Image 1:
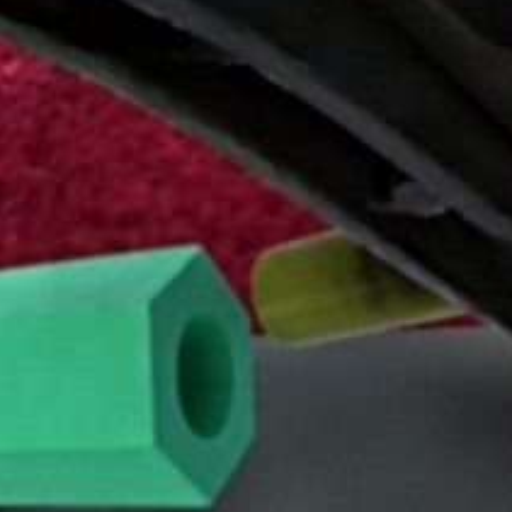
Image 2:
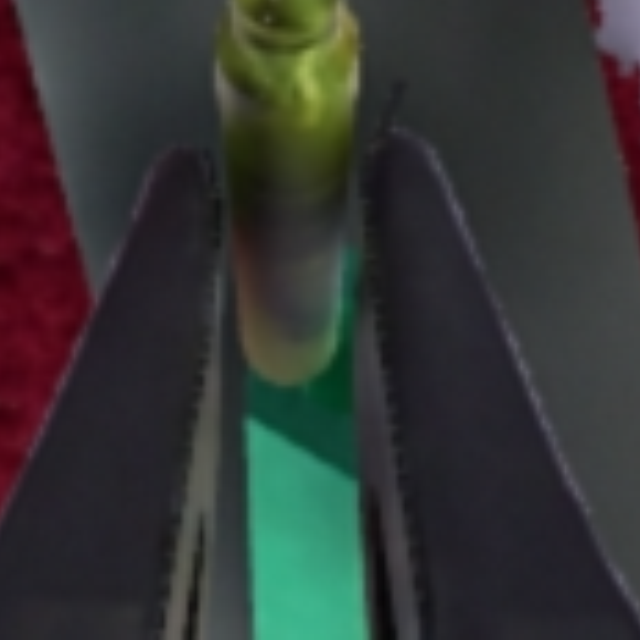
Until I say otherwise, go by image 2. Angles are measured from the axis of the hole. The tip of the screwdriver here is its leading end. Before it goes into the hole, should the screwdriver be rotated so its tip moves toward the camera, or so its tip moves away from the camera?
It should be rotated so its tip moves toward the camera.
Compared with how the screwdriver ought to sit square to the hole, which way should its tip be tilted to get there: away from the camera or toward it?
Toward it
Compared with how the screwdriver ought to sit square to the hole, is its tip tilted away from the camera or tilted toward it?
Away from the camera
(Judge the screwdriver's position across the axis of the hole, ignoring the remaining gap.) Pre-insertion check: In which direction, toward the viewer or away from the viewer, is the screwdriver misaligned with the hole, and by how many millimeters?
Toward the viewer, 2.2 mm
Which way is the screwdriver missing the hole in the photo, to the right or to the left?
It's missing it to the left.
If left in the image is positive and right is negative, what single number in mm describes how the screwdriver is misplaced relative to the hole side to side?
+5.4 mm
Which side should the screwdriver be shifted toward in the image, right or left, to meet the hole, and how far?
Right, 5.4 mm
